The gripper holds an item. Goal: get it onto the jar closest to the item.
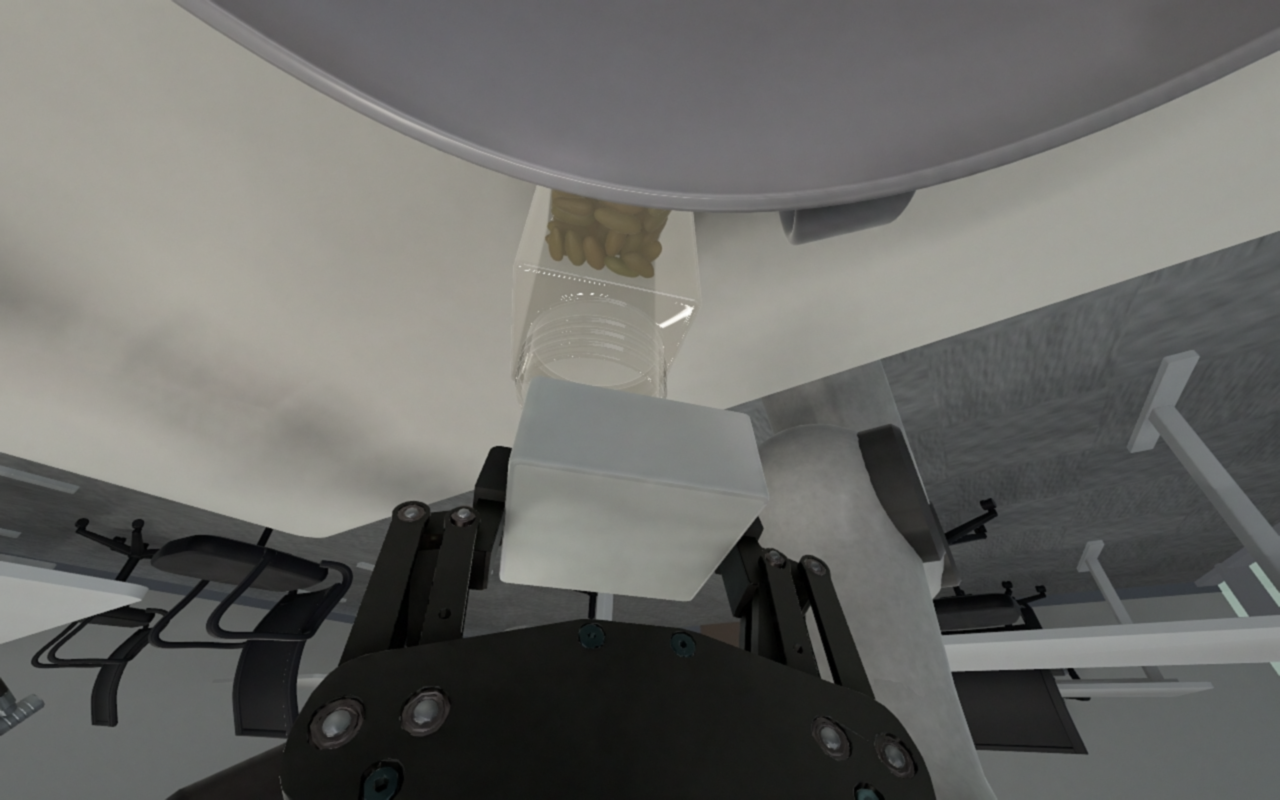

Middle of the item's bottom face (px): [621, 464]
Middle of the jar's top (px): [590, 403]
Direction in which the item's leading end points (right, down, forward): [0.00, -0.69, 0.72]
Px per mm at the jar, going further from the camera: 1.8
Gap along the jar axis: 19 mm
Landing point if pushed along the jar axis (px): [624, 411]
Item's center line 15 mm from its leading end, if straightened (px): [619, 513]
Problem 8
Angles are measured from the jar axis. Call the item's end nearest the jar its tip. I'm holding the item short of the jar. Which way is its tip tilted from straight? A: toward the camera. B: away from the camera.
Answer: B
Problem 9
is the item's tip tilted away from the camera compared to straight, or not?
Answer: yes
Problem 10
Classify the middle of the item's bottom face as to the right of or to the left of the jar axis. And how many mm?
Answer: Right, 11 mm
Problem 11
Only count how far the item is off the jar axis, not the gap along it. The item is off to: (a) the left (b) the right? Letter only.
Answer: b
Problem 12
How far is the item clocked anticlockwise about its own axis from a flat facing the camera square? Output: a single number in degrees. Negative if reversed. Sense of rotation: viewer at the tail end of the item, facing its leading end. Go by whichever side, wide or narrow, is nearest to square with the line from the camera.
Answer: -11
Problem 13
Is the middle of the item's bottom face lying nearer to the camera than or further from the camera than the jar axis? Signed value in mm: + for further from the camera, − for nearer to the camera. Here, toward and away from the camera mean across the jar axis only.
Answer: 3
